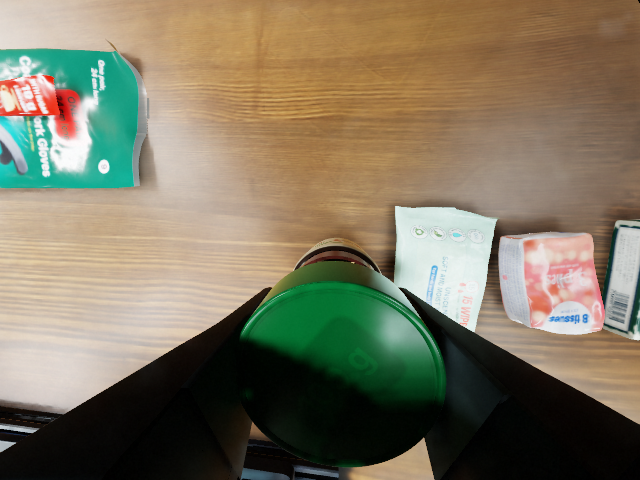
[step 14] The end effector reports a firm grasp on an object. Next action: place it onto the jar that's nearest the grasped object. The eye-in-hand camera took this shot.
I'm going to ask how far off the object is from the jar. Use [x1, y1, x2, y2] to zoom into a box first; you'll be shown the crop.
[280, 200, 510, 430]
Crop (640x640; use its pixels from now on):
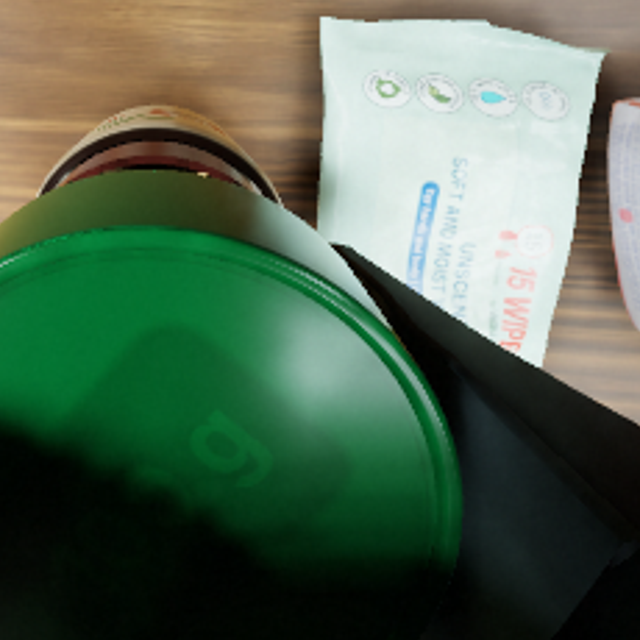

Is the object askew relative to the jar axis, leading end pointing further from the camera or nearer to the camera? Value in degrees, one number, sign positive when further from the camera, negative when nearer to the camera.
-4

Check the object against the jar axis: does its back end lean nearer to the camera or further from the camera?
further

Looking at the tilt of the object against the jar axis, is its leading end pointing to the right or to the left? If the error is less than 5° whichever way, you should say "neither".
neither

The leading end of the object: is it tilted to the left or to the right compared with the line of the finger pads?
right

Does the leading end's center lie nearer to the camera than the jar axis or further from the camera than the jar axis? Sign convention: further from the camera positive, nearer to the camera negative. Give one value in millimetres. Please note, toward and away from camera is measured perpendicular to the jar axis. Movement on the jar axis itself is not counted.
0.2
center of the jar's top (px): [153, 296]
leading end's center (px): [153, 386]
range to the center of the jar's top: 11.5 cm
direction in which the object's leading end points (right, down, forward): [0.10, -0.16, 0.98]
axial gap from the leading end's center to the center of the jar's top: 29.5 mm
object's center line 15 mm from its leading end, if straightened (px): [150, 462]
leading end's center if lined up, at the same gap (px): [148, 384]
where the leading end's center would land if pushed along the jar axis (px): [156, 297]
